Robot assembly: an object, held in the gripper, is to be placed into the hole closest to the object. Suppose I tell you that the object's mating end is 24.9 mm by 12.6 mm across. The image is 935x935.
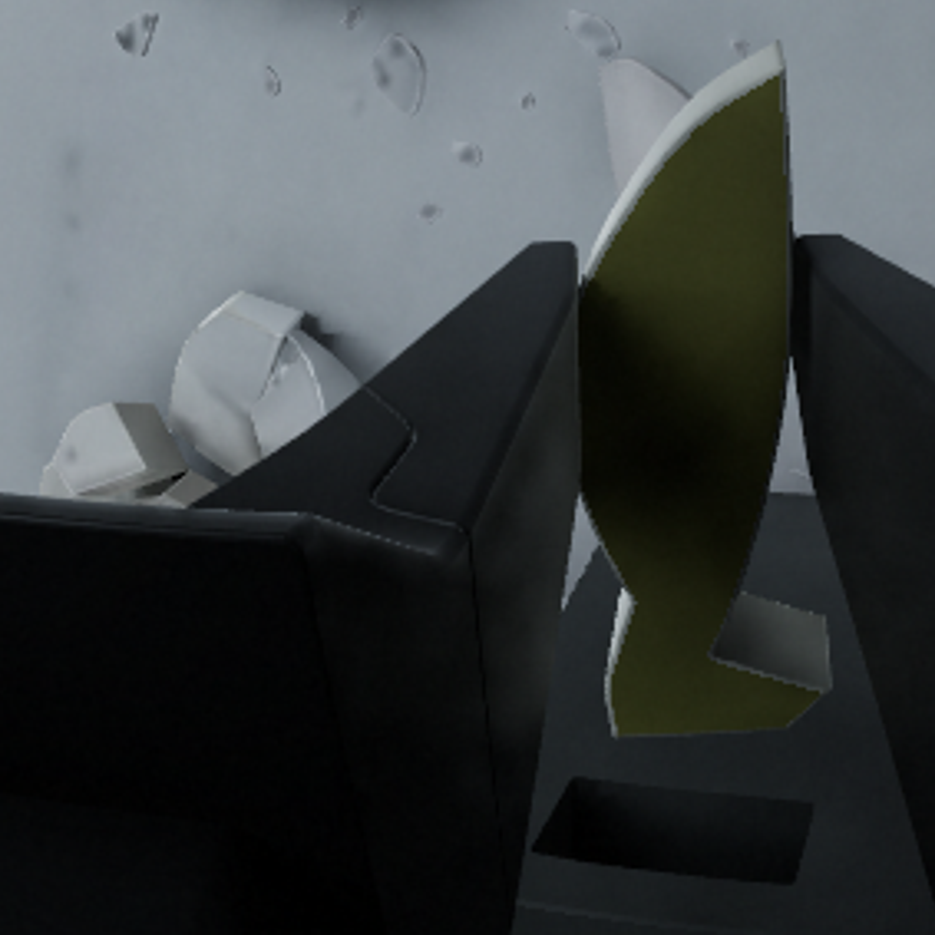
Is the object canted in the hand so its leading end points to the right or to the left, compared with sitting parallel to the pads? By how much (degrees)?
0°
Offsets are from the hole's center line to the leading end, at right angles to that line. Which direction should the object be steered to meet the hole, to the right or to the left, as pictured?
It should be steered to the left.
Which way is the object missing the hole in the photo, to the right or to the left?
It's missing it to the right.
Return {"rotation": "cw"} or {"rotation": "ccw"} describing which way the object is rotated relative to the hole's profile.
{"rotation": "ccw"}
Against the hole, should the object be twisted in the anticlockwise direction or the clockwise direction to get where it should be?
clockwise
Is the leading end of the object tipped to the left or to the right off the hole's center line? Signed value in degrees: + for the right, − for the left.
+1
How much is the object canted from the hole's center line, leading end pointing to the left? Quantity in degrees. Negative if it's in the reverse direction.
-1
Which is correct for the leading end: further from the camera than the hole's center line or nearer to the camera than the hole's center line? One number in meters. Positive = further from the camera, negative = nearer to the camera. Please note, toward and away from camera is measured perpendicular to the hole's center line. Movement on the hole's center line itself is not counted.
+0.0030
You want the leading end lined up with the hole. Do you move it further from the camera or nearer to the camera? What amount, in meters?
nearer, 0.0030 m
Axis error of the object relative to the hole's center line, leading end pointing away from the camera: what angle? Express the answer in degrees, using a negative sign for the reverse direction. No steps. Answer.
+2
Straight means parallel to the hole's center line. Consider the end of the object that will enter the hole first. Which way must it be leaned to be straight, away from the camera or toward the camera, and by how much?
Toward the camera, 2°
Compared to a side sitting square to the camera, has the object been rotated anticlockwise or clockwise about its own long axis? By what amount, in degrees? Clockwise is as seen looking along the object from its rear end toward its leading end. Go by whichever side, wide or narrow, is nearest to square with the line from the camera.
anticlockwise, 3°
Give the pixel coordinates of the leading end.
(702, 701)
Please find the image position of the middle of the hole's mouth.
(676, 829)
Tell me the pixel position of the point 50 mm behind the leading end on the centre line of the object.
(711, 201)
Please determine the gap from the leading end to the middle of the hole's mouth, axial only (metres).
0.0141 m
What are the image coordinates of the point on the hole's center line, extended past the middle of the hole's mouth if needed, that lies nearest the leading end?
(681, 718)
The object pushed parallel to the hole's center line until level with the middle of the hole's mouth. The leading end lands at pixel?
(697, 812)
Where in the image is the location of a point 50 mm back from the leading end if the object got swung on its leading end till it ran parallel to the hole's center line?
(717, 196)
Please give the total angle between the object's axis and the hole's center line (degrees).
2°
